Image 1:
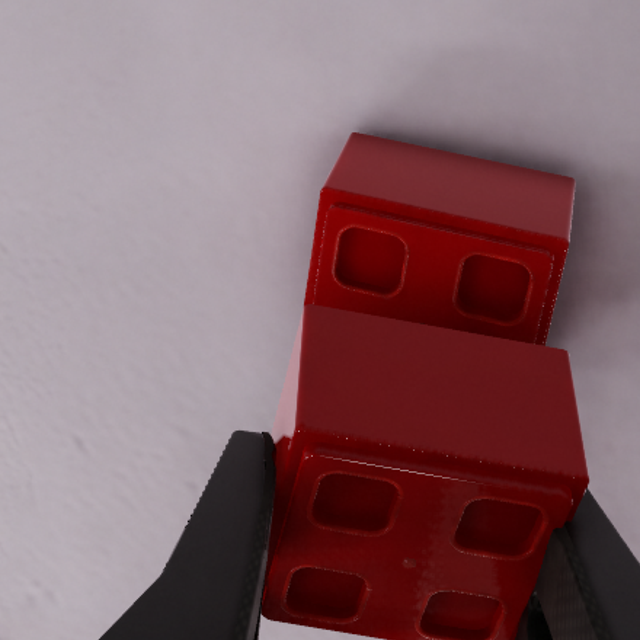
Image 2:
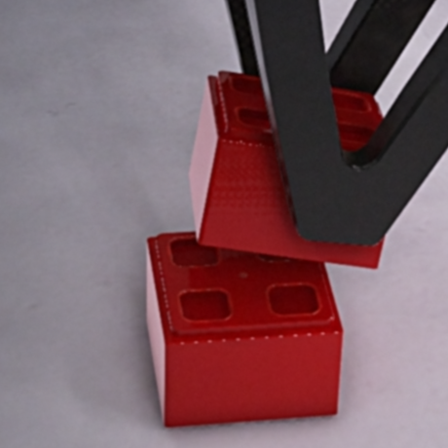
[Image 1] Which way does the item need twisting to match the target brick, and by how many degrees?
Counterclockwise, 5°
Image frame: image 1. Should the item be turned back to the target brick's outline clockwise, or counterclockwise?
counterclockwise
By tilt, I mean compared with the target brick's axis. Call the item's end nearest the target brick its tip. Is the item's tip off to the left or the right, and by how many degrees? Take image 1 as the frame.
The left, 12°
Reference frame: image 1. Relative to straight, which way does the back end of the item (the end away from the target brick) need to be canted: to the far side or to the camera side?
Camera side
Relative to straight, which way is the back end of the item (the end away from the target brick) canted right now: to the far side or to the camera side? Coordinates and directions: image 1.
Far side
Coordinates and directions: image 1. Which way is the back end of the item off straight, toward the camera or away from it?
Away from the camera, by 10°.
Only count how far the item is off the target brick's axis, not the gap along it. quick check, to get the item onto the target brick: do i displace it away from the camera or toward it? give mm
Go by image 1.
toward the camera, 6 mm
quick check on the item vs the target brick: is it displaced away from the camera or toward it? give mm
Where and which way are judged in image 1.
away from the camera, 6 mm
